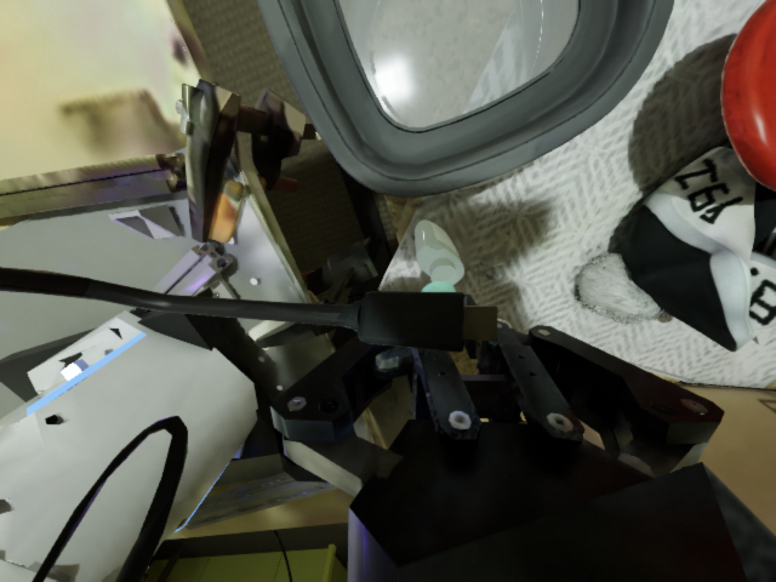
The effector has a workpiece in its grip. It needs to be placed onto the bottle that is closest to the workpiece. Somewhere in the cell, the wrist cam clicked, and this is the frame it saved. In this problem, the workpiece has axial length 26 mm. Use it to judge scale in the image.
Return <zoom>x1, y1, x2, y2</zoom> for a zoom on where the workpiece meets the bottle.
<zoom>370, 230, 500, 360</zoom>
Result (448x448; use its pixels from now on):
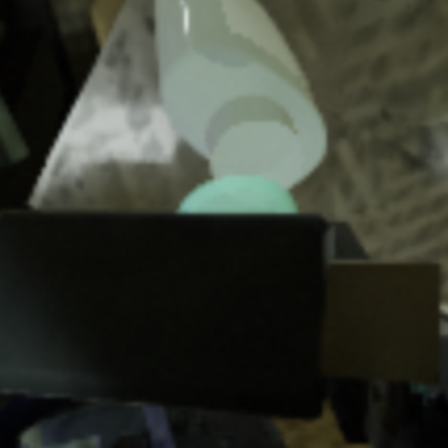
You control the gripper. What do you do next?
Tilt the workpiece's tail end 16° toward the camera, pivoting on its leading end. Shift the workpiece 6.4 mm right and 5.5 mm toward the camera. Then guide it straight on.
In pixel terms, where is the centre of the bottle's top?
(256, 162)
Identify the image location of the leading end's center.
(235, 220)
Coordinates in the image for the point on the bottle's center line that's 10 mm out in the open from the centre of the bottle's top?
(263, 184)
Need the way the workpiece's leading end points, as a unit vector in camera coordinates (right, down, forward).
[0.00, -0.67, 0.74]
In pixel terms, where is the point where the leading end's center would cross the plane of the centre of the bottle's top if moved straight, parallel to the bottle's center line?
(230, 195)
